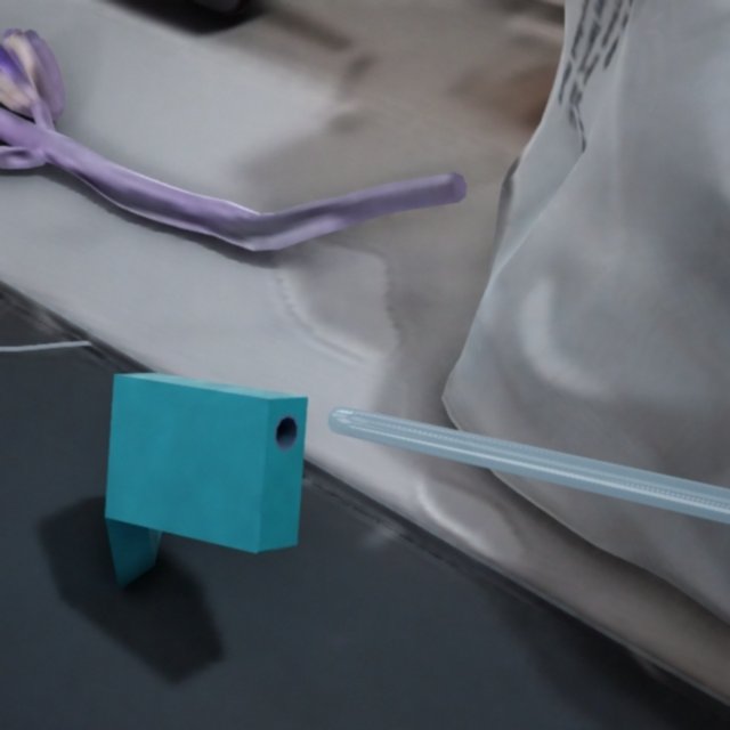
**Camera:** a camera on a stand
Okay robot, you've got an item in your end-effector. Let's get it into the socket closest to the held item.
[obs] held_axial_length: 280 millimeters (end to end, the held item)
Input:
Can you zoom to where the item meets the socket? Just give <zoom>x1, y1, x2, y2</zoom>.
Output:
<zoom>230, 310, 440, 520</zoom>
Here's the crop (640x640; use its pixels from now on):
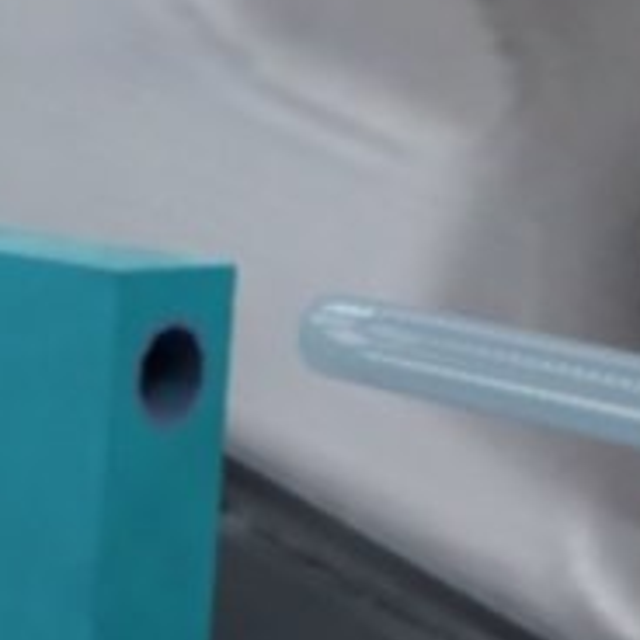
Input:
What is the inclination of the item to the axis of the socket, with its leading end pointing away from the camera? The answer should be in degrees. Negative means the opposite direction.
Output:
2
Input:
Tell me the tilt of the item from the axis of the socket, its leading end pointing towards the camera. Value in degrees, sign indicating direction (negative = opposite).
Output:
-2
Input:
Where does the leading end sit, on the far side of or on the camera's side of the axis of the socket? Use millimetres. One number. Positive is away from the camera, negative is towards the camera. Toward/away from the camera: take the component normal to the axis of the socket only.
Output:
-2.2
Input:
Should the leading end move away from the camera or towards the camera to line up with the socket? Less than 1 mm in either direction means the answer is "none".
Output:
Away
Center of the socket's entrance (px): [171, 374]
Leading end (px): [306, 328]
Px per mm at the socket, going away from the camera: 7.6
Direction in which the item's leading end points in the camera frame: [-0.77, -0.15, 0.62]
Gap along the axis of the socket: 14.3 mm
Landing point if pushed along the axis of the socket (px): [166, 305]
